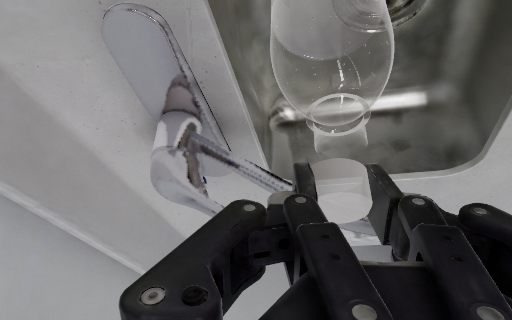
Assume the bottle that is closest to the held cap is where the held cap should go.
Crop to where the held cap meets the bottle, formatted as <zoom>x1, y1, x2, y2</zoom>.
<zoom>230, 70, 420, 260</zoom>
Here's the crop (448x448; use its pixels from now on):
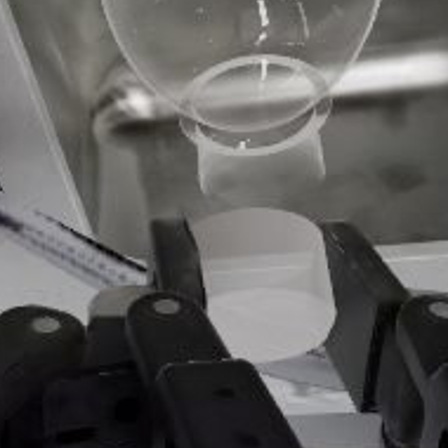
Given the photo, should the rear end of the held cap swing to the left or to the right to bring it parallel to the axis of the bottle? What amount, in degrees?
1 deg left
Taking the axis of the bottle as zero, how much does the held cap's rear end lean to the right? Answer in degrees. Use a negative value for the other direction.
1
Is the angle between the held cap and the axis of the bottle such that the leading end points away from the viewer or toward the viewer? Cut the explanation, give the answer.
Away
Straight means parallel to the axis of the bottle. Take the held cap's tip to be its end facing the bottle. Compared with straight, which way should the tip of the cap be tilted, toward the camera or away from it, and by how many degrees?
Toward the camera, 3°
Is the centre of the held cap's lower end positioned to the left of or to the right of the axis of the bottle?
Left
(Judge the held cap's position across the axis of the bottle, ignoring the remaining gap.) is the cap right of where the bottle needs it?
no
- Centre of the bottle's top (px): [254, 113]
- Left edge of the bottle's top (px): [178, 123]
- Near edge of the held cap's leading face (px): [242, 208]
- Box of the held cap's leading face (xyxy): [174, 208, 324, 288]
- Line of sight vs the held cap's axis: 57 deg
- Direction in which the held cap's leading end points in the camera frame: [0.03, -0.81, 0.58]
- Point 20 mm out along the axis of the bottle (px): [262, 188]
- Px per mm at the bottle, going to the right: 4.6
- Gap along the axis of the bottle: 34.5 mm
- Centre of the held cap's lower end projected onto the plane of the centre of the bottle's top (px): [234, 116]
